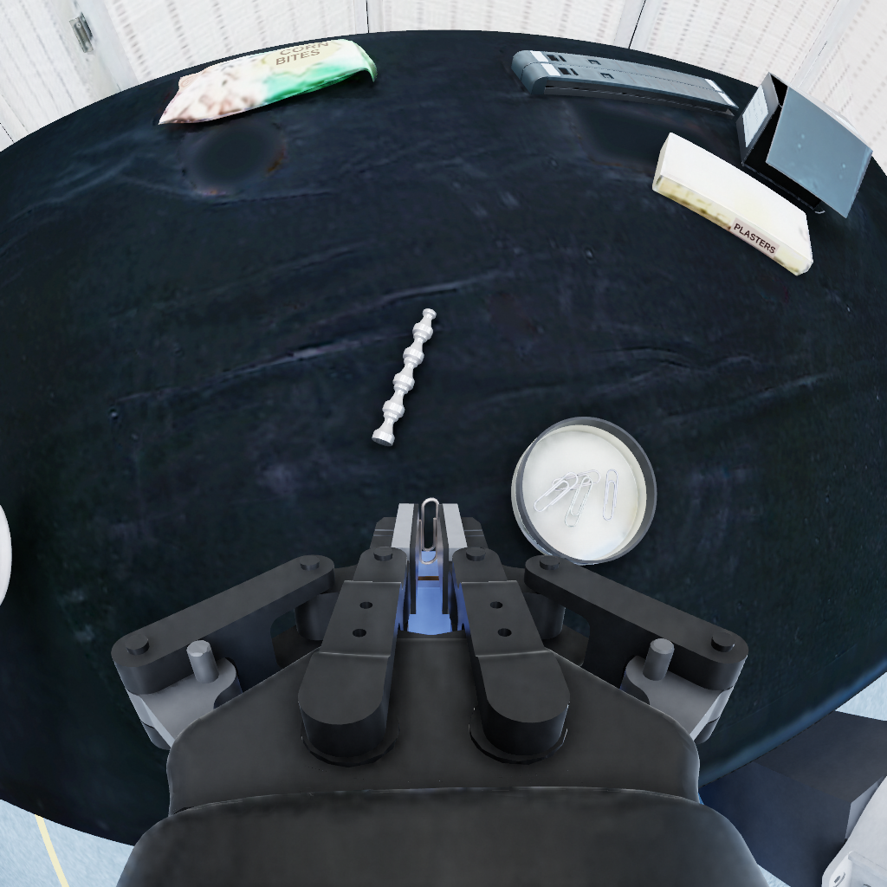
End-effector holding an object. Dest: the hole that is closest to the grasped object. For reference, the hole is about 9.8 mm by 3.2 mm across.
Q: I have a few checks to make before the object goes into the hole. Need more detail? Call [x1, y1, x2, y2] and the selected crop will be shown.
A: [360, 490, 510, 640]
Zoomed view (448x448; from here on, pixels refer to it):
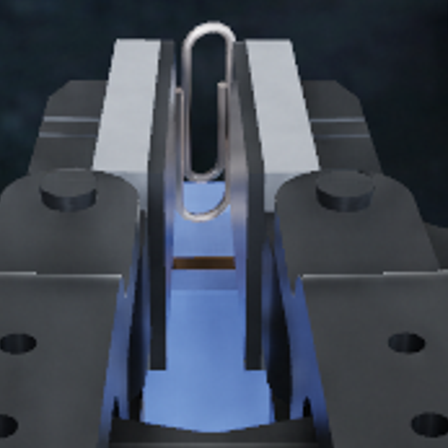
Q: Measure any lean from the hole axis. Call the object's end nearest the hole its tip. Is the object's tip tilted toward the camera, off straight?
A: No.
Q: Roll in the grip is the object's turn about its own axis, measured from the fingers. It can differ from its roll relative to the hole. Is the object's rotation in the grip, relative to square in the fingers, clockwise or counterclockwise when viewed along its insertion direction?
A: Counterclockwise
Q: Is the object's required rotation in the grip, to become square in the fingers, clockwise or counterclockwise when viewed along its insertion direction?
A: Clockwise
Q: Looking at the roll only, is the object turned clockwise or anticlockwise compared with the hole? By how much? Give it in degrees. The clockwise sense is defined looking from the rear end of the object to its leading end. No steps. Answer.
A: Anticlockwise, 19.6 degrees
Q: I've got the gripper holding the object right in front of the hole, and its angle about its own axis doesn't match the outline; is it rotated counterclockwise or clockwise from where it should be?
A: It's rotated 19.6° counterclockwise from where it should be.
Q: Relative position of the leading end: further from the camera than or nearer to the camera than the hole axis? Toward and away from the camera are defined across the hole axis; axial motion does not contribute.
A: Nearer
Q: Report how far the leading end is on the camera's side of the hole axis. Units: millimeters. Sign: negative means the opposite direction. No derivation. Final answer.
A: 3
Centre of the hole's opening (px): (207, 263)
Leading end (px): (203, 221)
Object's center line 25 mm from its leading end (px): (204, 49)
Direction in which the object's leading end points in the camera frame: [-0.02, 0.92, 0.38]
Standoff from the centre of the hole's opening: 8 mm
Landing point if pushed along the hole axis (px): (203, 275)
